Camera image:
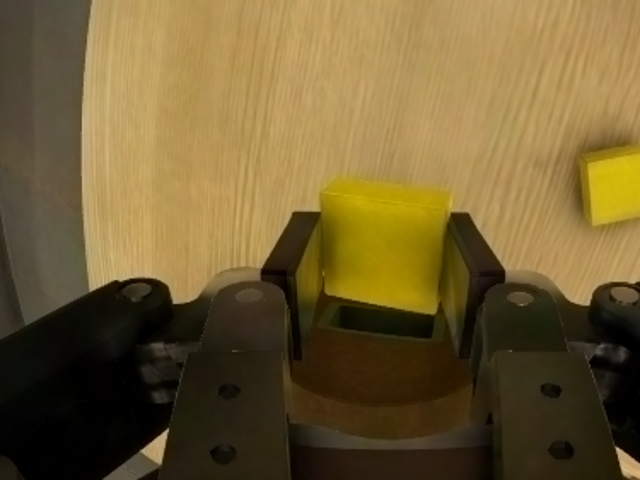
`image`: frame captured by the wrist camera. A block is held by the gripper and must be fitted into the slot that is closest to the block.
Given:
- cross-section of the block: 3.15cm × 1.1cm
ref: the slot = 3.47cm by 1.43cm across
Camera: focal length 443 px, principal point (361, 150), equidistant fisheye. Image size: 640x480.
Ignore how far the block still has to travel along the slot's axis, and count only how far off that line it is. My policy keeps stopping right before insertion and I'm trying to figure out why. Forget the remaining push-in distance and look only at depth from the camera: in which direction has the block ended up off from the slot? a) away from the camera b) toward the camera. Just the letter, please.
b
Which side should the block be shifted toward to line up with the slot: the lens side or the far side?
the far side
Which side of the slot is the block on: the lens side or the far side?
the lens side
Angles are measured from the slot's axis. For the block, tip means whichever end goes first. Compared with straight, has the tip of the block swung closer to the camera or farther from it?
farther
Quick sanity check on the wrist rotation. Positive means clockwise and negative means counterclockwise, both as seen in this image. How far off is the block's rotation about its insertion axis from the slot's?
4°
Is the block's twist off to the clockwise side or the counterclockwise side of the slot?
clockwise
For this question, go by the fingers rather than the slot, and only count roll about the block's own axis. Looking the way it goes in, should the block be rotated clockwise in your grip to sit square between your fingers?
No
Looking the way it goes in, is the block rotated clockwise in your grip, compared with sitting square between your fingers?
Yes
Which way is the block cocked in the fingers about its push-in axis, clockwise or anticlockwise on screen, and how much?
clockwise, 16°
